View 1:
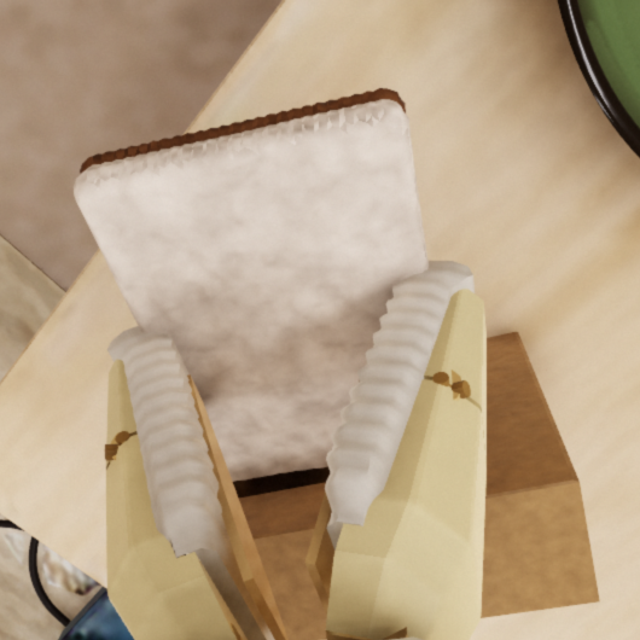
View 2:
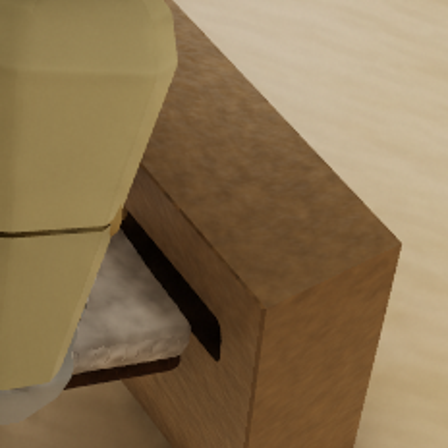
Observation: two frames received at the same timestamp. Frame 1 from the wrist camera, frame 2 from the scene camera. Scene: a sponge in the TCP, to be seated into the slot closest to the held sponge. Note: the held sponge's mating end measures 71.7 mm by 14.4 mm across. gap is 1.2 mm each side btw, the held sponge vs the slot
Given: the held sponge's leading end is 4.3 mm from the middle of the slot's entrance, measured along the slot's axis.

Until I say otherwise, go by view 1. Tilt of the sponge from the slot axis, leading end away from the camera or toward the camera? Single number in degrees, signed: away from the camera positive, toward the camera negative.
21
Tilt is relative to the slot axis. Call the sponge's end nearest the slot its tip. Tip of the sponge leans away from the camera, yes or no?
Yes
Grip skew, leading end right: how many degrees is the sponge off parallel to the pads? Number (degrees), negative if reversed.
0
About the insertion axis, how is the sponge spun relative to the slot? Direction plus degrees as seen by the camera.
CCW 2°
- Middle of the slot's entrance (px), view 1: (335, 465)
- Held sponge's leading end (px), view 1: (331, 453)
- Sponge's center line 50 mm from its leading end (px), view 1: (292, 331)
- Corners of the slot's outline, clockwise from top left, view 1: (226, 473), (456, 427), (461, 456), (216, 502)
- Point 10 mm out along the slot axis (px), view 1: (327, 437)
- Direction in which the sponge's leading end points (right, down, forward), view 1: [0.24, 0.68, 0.69]
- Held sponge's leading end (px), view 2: (125, 255)
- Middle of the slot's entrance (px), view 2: (140, 247)
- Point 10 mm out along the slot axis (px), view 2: (103, 262)
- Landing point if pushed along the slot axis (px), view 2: (141, 248)
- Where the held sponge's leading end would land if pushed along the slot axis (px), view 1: (334, 465)
